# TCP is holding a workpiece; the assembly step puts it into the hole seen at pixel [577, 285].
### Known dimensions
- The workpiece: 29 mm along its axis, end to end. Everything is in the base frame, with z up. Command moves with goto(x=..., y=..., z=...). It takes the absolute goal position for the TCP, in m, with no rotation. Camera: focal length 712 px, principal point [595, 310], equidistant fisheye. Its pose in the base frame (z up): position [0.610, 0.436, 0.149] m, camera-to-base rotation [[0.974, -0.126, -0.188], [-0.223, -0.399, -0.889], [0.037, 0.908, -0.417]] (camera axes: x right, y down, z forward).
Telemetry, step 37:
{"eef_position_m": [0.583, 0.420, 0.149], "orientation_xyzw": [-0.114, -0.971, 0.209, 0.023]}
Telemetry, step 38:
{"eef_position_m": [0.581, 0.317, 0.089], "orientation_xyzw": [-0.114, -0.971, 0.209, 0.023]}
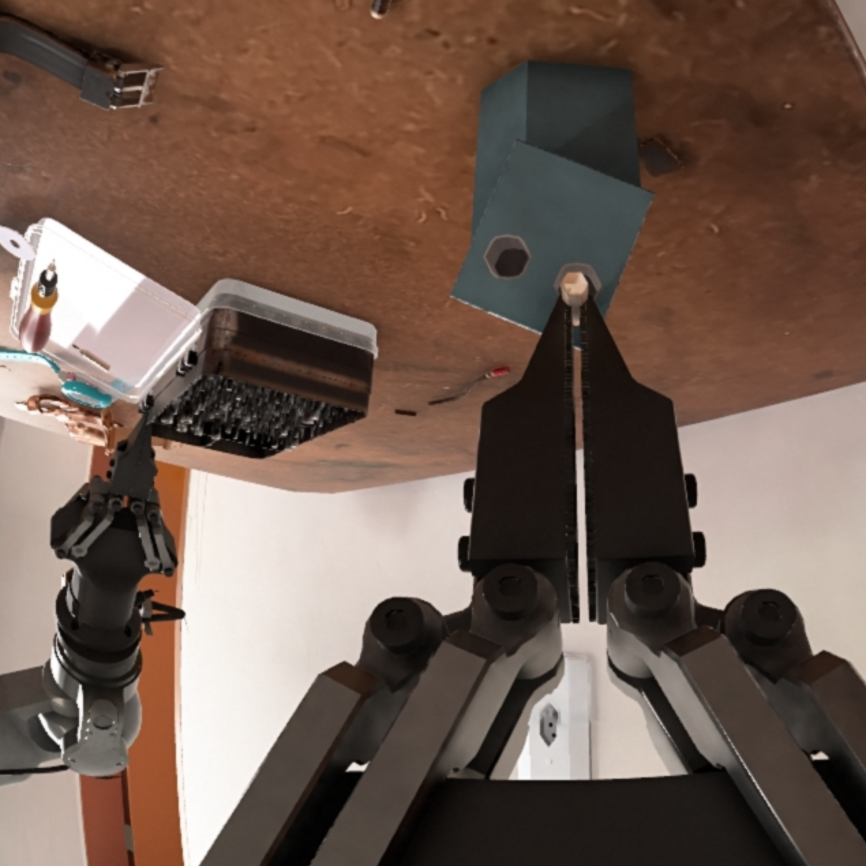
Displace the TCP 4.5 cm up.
goto(x=0.581, y=0.317, z=0.134)
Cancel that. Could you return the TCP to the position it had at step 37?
goto(x=0.583, y=0.420, z=0.149)
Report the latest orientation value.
[-0.114, -0.971, 0.209, 0.023]
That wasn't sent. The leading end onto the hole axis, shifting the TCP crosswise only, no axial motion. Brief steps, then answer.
Now at [0.581, 0.317, 0.089]
Move by [0.001, 0.003, -0.007]
x: 0.581 + 0.001 = 0.582
y: 0.317 + 0.003 = 0.320
z: 0.089 - 0.007 = 0.082
So: goto(x=0.582, y=0.320, z=0.082)
